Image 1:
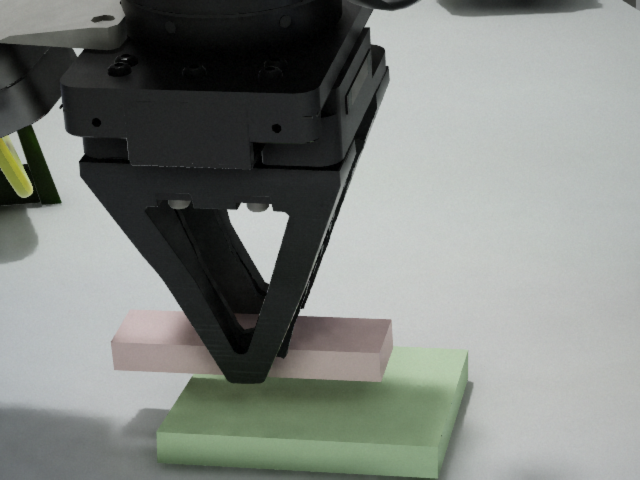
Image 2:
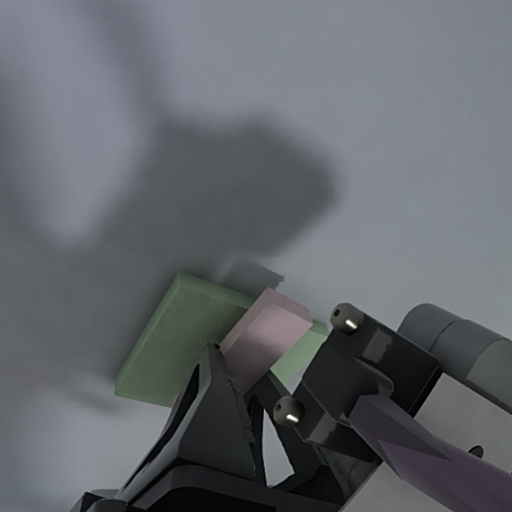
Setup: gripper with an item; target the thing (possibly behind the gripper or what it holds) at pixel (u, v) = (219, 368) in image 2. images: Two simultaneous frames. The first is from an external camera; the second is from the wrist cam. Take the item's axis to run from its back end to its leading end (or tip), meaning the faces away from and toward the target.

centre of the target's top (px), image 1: (319, 388)
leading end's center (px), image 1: (253, 358)
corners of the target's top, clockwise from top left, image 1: (215, 337), (469, 349), (439, 447), (154, 432)
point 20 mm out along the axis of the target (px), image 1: (318, 321)
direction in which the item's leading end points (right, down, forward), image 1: [0.06, 0.90, 0.43]
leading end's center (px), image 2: (234, 359)
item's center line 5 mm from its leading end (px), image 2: (234, 368)
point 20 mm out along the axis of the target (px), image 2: (224, 405)
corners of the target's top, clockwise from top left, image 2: (179, 285), (333, 337), (245, 423), (113, 395)
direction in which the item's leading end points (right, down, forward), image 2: [-0.03, -0.64, 0.77]
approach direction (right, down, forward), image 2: [-0.15, -0.71, 0.69]
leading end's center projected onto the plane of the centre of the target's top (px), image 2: (231, 342)
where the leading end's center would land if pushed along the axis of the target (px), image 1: (254, 390)
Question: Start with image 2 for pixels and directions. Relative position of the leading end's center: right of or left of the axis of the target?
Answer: right
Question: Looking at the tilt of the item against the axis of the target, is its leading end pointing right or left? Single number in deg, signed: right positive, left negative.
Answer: 7
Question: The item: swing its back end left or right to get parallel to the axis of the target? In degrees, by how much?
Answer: right, 7 deg
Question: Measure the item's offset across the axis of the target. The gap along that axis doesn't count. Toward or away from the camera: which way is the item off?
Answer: Toward the camera
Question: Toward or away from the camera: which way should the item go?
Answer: Away from the camera
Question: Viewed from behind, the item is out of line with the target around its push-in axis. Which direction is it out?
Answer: Clockwise
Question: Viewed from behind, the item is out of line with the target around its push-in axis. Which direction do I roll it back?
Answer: Counterclockwise
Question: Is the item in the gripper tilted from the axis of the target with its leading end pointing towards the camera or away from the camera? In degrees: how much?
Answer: away, 7 deg
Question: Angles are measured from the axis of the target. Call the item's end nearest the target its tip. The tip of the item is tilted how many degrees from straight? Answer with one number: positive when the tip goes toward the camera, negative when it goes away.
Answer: -7°
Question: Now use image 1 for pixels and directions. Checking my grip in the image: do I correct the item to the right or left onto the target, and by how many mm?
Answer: Right, 18 mm
